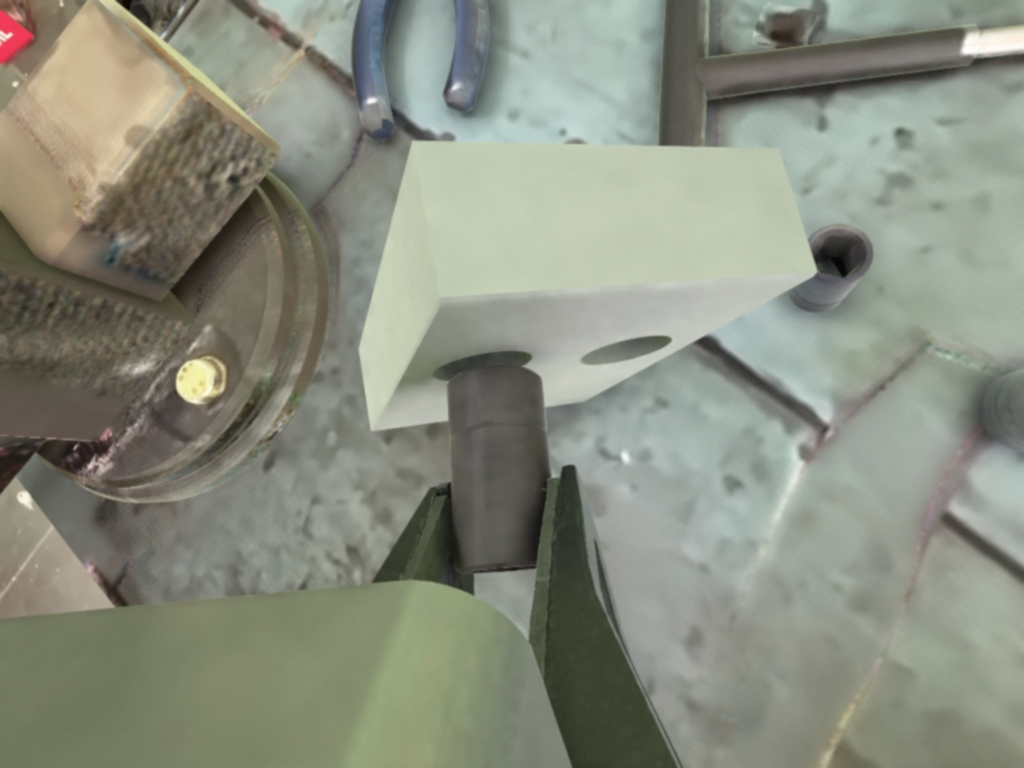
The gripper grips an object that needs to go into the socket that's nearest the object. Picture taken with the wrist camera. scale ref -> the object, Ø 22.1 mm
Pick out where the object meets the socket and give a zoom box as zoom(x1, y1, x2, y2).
zoom(310, 230, 630, 550)
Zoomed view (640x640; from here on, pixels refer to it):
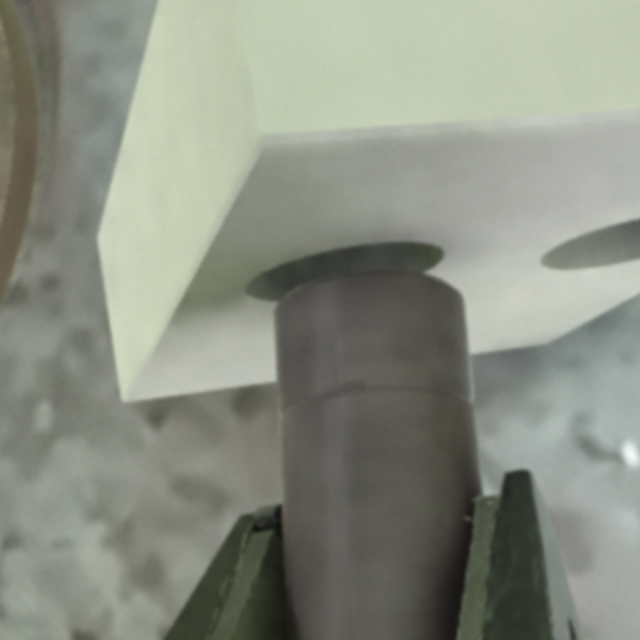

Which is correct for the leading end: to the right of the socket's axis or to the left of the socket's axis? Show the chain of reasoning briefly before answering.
Leading end at (368, 301), socket at (345, 273)
Gap along the axis ≈ 4.3 mm
Pushed straight in, it lands at (362, 265)
Its miss has a component of 17.5 px right
Scale that way ≈ 8.46 px/mm
Offset = 17.5 / 8.46 = 2.1 mm
Answer: Right

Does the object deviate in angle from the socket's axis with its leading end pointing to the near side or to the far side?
Far side

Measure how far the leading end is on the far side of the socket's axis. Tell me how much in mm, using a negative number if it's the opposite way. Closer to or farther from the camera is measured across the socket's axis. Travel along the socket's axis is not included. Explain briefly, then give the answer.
Leading end at (368, 301), socket at (345, 273)
Gap along the axis ≈ 4.3 mm
Pushed straight in, it lands at (362, 265)
Its miss has a component of 4.6 px to the near side
Scale that way ≈ 2.01 px/mm
Offset = 4.6 / 2.01 = 2.3 mm
Answer: -2.3
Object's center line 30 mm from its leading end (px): (387, 560)
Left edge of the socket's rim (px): (245, 292)
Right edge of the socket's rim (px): (445, 254)
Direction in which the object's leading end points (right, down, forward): [-0.08, -0.94, 0.33]
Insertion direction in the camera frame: [-0.19, -0.96, 0.20]
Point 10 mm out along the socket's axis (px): (361, 354)
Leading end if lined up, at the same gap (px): (352, 308)
